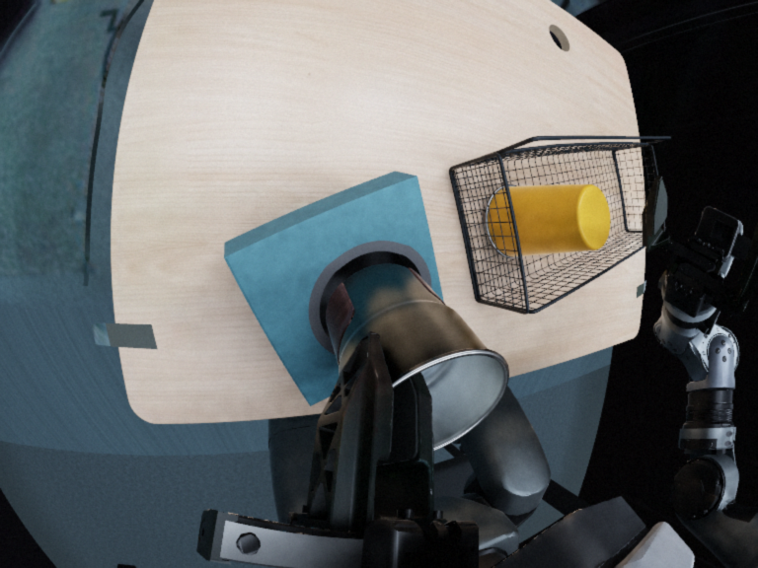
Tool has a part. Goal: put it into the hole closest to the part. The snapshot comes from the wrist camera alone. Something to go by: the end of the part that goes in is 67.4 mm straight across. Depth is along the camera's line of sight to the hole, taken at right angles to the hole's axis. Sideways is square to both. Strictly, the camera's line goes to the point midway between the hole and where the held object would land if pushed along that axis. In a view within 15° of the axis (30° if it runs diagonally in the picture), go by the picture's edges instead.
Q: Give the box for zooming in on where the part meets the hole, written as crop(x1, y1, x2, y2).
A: crop(240, 200, 500, 460)
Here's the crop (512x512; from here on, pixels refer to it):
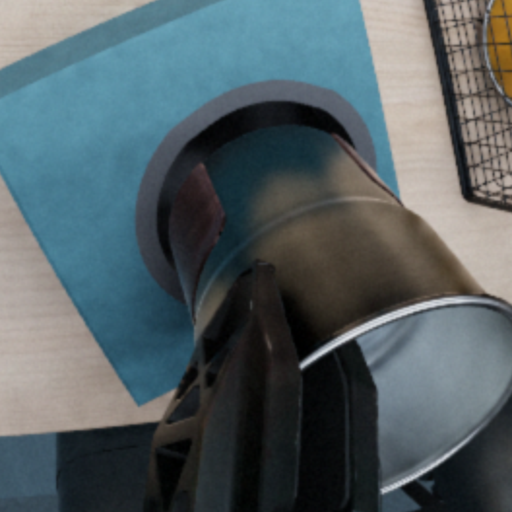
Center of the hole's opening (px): (264,205)
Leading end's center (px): (269,212)
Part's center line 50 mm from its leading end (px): (331,322)
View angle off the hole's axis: 36°
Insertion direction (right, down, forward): [-0.41, -0.39, 0.82]
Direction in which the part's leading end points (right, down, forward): [-0.33, -0.52, 0.79]
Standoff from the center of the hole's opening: 5 mm
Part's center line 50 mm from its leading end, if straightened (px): (348,298)
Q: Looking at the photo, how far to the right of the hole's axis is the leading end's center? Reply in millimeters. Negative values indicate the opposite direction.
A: 0
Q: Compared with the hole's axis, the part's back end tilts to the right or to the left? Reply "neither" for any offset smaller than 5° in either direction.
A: Left
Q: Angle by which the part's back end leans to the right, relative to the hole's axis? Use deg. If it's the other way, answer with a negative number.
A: -9
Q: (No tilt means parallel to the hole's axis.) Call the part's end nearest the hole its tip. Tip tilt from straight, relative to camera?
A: 4° toward the camera.
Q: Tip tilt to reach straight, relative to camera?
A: 4° away from the camera.
